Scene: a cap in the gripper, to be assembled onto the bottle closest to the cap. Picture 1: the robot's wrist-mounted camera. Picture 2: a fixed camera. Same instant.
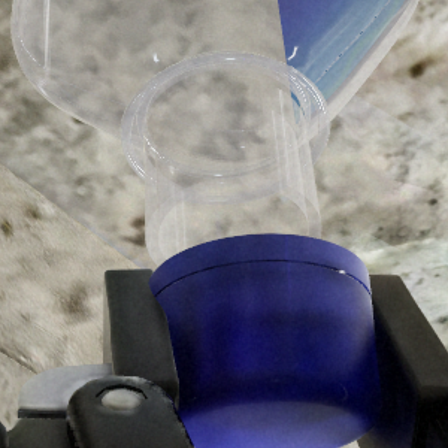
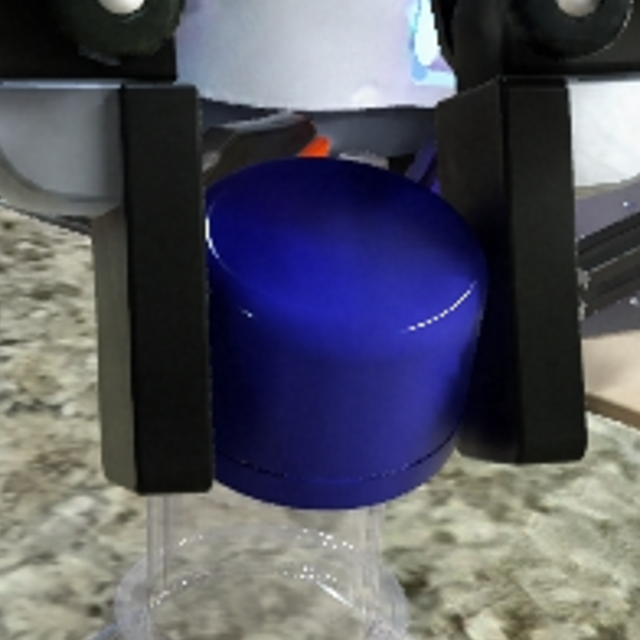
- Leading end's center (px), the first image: [257, 284]
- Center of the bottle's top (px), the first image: [233, 236]
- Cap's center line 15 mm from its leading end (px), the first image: [264, 383]
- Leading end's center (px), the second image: [310, 405]
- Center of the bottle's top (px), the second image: [268, 443]
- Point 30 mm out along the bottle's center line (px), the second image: [280, 181]
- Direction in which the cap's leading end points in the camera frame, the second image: [-0.16, 0.75, 0.64]
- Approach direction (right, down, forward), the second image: [-0.09, 0.87, 0.49]
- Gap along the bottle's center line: 6 mm
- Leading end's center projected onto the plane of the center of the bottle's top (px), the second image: [307, 456]
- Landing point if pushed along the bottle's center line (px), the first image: [253, 251]

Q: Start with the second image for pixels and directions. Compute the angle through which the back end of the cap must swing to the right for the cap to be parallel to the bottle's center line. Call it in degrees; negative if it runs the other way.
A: -4

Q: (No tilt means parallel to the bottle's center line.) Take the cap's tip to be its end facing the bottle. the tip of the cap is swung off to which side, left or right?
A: left

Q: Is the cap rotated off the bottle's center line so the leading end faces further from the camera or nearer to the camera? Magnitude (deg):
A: 12 degrees further

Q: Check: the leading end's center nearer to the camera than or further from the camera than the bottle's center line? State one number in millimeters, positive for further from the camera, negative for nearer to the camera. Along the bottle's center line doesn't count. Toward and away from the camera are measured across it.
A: -2
